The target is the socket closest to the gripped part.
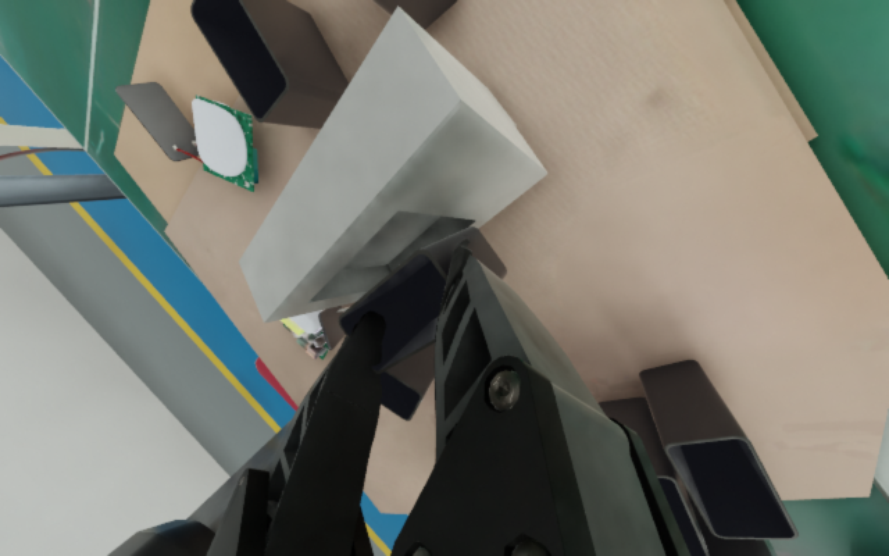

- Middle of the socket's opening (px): (397, 259)
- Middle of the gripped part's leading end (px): (408, 268)
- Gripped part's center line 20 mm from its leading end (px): (435, 305)
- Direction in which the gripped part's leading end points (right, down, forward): [-0.58, -0.81, -0.01]
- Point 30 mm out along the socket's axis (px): (430, 319)
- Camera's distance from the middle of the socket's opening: 12.8 cm
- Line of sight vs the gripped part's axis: 85°
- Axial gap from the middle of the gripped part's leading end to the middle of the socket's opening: 6.0 mm
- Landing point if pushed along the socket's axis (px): (402, 256)
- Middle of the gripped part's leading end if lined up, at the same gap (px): (403, 270)
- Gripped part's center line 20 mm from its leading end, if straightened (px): (430, 308)
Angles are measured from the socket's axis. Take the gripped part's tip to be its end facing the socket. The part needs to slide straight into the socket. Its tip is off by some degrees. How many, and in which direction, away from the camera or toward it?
11 degrees, toward the camera.
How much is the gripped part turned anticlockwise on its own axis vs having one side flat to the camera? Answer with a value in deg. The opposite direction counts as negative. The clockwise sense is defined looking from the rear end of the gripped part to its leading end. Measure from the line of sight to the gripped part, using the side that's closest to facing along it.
35
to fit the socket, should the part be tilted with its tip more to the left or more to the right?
right
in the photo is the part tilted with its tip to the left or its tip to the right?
left
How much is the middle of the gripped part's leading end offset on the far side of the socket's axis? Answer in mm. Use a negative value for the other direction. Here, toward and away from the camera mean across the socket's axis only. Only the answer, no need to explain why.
0.0
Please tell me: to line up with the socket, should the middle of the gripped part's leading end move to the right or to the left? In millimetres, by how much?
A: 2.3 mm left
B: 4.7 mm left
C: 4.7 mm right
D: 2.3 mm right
A
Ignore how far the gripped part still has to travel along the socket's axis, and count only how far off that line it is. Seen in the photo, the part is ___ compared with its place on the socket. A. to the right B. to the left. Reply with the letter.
A
